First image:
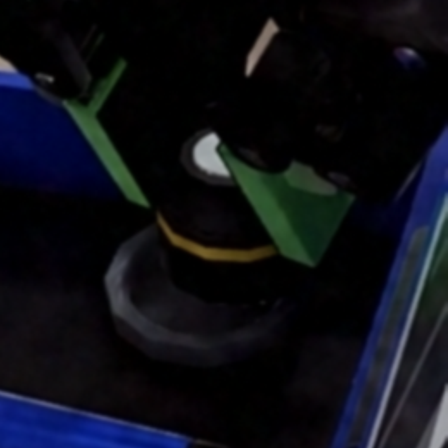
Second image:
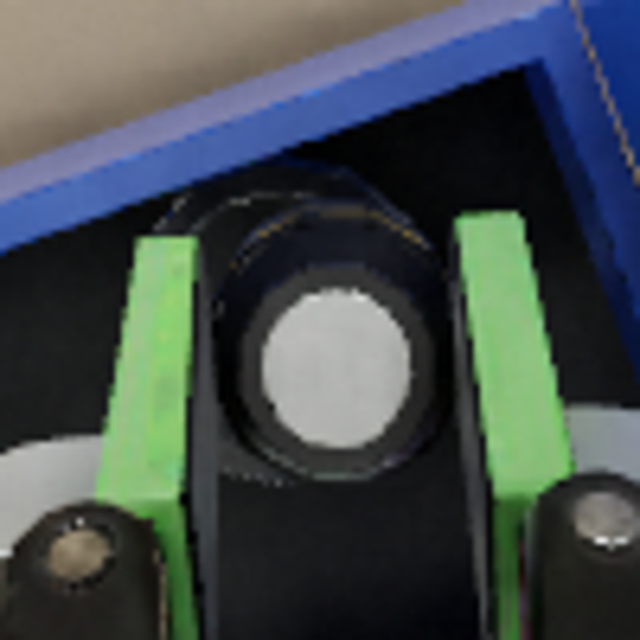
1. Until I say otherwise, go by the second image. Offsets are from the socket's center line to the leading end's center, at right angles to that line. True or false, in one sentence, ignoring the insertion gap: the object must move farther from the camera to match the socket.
True, it must move farther from the camera.

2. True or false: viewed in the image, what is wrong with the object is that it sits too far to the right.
True

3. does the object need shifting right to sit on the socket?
no

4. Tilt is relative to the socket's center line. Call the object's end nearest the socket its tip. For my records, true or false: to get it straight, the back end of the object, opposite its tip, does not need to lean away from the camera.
False

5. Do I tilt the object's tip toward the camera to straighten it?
Yes.

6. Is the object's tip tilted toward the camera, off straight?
No.
